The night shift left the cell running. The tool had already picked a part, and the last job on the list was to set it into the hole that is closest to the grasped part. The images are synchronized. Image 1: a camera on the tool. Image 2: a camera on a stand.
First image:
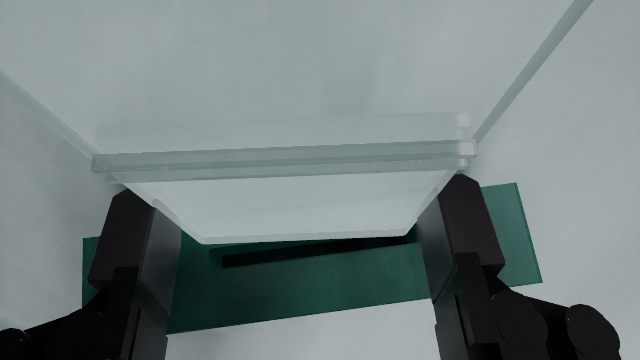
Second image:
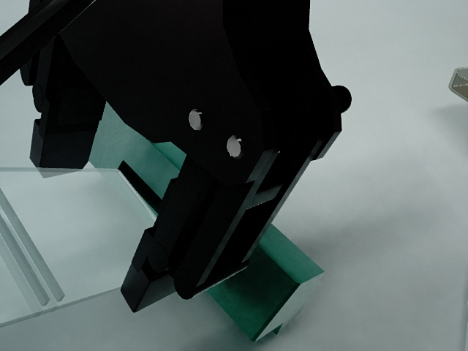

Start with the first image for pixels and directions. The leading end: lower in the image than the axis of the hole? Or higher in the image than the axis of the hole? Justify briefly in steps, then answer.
Leading end at (303, 236), hole at (314, 245)
Gap along the axis ≈ 4.6 mm
Pushed straight in, it lands at (303, 239)
Its miss has a component of 5.8 px toward the top of the picture
Scale that way ≈ 3.86 px/mm
Offset = 5.8 / 3.86 = 1.5 mm
So: Higher

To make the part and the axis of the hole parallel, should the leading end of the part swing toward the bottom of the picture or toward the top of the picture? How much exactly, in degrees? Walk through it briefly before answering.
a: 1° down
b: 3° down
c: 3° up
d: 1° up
Leading end at (303, 236)
50 mm back along its center line: (288, 162)
If it were straight, that would be at (292, 182)
The difference has a component of 20.2 px toward the top of the picture
At about 6.7 px/mm, that's 20.2 / 6.7 = 3.0 mm
Its rear end leans asin(3.0 / 50) = 3° that way, so its leading end points toward the bottom of the picture
So: c

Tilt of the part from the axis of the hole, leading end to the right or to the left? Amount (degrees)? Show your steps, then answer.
Leading end at (303, 236)
50 mm back along its center line: (288, 162)
If it were straight, that would be at (292, 182)
The difference has a component of 4.1 px to the left
At about 7.01 px/mm, that's 4.1 / 7.01 = 0.6 mm
Its rear end leans asin(0.6 / 50) = 1° that way, so its leading end points to the right
So: 1° right

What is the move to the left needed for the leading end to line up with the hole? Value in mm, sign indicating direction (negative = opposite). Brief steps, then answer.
Leading end at (303, 236), hole at (314, 245)
Gap along the axis ≈ 4.6 mm
Pushed straight in, it lands at (303, 239)
Its miss has a component of 11.2 px to the left
Scale that way ≈ 3.86 px/mm
Offset = 11.2 / 3.86 = 2.9 mm
So: -2.9

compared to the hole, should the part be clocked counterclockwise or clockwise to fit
counterclockwise
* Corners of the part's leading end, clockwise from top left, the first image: (201, 237), (404, 229), (405, 236), (201, 244)
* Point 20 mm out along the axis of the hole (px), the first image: (314, 232)
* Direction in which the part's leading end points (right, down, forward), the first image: [0.01, 0.33, 0.94]
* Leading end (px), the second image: (153, 215)
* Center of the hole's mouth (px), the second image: (159, 206)
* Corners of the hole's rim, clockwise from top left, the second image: (123, 159), (209, 248), (201, 260), (116, 170)
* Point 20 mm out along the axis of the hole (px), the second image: (121, 207)
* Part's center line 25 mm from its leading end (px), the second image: (100, 221)
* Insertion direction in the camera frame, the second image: [0.50, 0.05, 0.87]
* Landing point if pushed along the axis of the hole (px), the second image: (161, 214)

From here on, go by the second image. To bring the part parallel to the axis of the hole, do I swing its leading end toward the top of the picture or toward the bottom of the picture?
Down

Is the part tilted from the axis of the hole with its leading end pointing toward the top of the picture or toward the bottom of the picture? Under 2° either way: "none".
Up

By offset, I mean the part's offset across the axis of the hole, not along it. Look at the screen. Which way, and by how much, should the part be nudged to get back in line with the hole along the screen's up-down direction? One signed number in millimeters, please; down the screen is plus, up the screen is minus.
-3.2 mm

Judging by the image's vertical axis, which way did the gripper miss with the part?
Down
